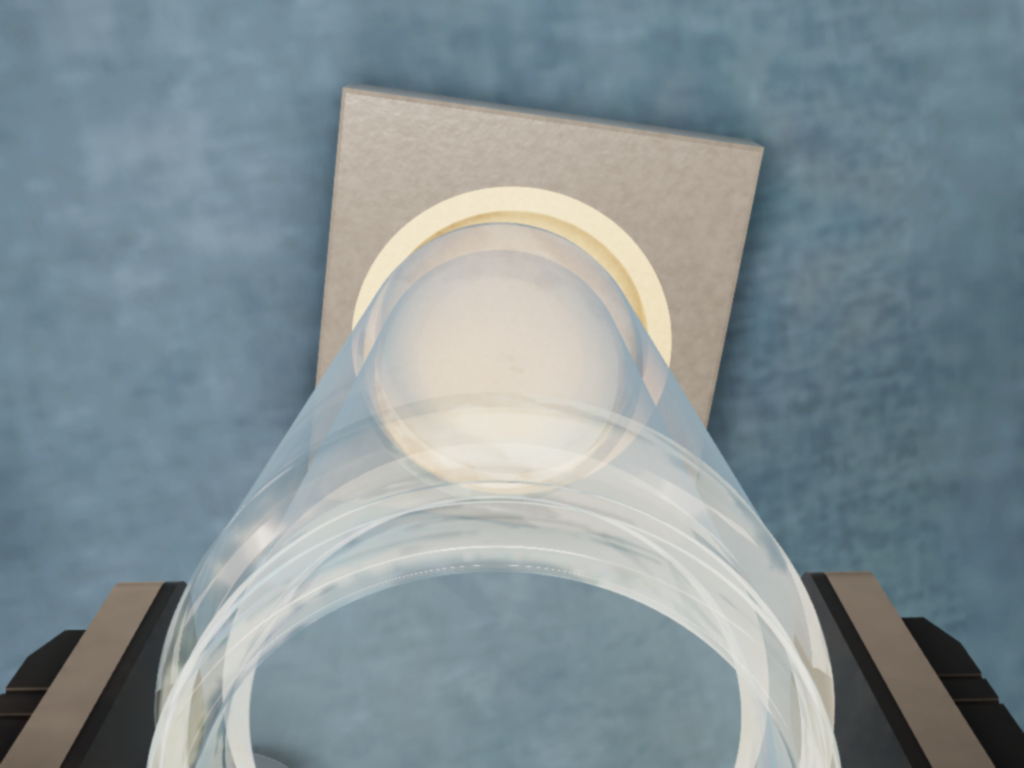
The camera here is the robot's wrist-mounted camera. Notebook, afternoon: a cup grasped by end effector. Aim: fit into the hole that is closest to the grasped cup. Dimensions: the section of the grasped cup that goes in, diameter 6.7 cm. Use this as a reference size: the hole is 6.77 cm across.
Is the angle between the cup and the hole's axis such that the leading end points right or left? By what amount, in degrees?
1° left
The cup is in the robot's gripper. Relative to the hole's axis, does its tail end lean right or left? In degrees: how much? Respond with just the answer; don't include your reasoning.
1° right
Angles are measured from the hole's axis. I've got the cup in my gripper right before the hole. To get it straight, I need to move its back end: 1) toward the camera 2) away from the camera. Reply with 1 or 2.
2
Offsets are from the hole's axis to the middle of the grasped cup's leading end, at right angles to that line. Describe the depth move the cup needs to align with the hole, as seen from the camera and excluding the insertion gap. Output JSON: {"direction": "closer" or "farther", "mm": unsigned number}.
{"direction": "closer", "mm": 1.1}
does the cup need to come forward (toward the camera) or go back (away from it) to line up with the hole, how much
forward, 1.1 mm
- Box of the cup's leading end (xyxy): [364, 222, 636, 487]
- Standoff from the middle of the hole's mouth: 6.6 mm
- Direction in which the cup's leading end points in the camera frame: [-0.01, -0.24, 0.97]
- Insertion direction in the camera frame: [0.00, -0.31, 0.95]
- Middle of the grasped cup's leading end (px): (500, 358)
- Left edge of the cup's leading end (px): (363, 355)
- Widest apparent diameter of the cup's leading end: 273 px
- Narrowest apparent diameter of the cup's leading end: 264 px
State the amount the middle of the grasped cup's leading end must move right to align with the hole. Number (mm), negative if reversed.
2.7
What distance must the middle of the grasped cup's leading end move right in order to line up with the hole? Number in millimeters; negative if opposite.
2.7
